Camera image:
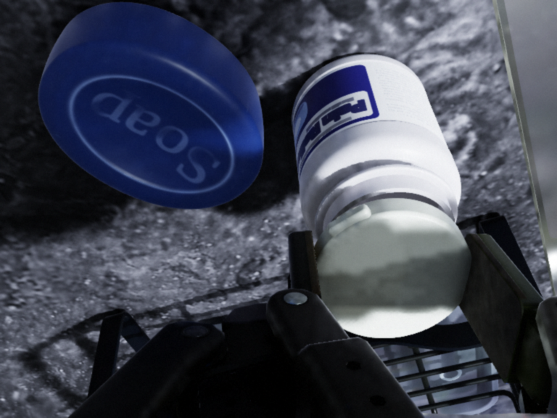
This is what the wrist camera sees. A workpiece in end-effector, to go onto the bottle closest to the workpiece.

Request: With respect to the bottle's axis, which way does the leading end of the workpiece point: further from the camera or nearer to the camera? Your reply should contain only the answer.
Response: Further
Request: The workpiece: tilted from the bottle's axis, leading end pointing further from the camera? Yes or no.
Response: Yes
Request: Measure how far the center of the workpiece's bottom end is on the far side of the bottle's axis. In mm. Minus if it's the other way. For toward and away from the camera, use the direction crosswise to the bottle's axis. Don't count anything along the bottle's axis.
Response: 2
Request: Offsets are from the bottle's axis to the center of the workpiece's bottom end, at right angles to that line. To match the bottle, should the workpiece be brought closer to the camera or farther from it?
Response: Closer
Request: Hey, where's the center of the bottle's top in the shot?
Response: [389, 237]
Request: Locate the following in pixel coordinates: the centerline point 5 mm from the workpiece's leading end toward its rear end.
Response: [390, 274]
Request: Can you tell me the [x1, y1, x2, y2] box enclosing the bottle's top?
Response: [324, 187, 455, 280]
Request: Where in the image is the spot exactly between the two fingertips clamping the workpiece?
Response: [386, 263]
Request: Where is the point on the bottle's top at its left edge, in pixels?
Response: [326, 252]
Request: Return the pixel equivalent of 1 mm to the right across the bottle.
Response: 3.6
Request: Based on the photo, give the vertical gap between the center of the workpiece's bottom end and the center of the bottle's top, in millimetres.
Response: 7 mm
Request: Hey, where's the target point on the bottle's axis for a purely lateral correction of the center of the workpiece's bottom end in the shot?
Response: [394, 256]
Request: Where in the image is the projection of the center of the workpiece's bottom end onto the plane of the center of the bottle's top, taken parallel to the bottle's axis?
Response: [382, 244]
